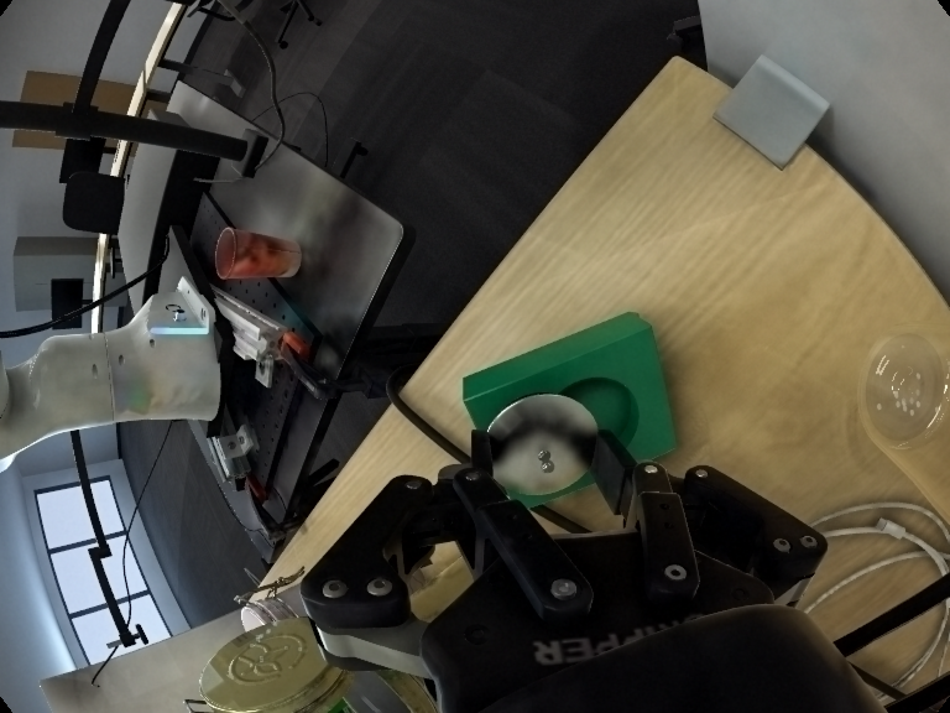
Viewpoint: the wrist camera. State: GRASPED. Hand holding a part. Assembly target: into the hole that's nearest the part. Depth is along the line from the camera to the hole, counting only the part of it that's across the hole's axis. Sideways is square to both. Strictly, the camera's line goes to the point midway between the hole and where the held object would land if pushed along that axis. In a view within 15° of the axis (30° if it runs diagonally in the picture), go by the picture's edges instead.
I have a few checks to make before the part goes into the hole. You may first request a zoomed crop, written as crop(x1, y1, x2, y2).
crop(310, 200, 680, 570)
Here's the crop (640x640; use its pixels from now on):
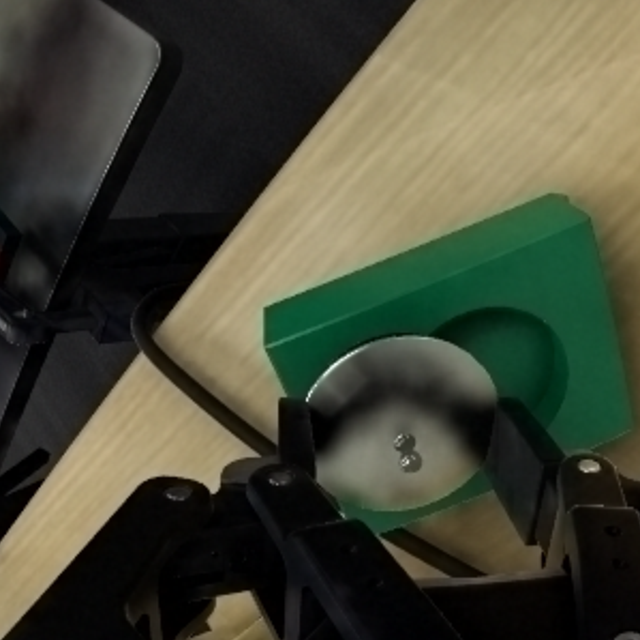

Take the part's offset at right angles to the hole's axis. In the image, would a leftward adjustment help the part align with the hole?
No

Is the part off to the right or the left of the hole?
It's off to the left.

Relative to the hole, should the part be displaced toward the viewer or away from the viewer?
Away from the viewer

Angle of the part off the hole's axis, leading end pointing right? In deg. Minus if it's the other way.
+1
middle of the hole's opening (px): [485, 390]
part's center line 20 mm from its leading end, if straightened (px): [410, 457]
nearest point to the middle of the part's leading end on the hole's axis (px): [511, 433]
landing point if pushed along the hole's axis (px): [381, 371]
